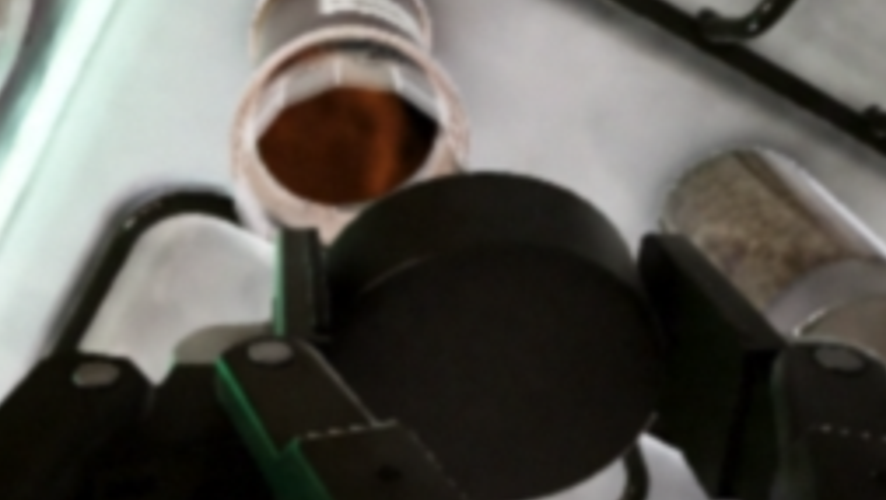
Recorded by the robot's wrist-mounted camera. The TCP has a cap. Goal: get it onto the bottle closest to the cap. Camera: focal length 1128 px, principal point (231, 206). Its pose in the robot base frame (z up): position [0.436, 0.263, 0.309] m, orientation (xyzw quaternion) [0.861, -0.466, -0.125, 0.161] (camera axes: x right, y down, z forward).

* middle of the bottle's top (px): (351, 191)
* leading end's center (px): (471, 308)
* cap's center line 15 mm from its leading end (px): (483, 373)
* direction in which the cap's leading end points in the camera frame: [0.06, -0.54, 0.84]
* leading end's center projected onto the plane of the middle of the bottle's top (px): (445, 213)
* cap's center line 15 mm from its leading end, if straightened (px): (484, 358)

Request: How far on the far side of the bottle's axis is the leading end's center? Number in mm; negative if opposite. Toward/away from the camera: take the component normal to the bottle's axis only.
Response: 7.5

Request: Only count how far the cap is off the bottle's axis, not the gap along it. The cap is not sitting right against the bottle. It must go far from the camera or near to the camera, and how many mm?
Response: Near to the camera, by 7.5 mm.

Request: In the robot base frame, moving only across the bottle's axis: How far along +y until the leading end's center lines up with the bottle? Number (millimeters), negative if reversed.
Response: 16.6

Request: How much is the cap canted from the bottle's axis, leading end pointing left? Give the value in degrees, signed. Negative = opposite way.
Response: -2.0

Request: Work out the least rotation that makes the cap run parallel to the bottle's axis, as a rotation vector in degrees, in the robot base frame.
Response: [-5, 8, 0]

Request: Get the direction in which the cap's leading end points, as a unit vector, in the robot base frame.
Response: [0.14, 0.09, -0.99]

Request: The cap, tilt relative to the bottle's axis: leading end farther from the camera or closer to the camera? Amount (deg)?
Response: closer, 9.6°

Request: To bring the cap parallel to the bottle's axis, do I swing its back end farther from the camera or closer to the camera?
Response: closer
